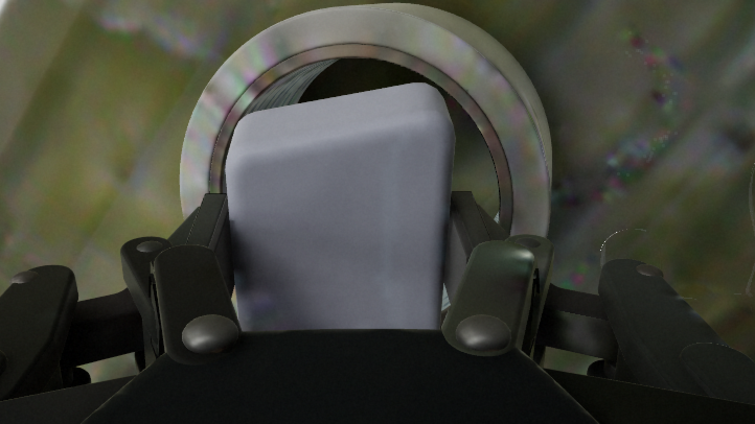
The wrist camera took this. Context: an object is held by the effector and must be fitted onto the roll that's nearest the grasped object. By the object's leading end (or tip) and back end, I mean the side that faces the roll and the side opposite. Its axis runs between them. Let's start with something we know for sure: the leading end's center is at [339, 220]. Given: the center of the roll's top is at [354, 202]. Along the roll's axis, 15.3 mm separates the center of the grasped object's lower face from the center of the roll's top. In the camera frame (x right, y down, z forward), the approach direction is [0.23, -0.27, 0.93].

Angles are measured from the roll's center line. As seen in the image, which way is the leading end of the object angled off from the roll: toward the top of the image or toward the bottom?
top
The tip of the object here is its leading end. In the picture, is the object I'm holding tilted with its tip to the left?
Yes
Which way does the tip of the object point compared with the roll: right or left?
Left
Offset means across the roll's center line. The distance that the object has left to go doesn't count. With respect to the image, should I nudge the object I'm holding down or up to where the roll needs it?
up
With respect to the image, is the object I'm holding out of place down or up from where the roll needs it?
down
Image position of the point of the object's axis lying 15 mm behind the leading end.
[340, 252]
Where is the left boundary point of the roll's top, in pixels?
[177, 192]
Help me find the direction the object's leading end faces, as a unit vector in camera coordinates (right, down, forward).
[-0.03, -0.49, 0.87]
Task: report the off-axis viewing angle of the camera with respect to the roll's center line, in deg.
19.9
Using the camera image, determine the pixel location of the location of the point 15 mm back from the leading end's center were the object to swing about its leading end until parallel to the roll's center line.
[323, 238]
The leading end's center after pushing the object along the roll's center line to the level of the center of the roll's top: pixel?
[354, 205]
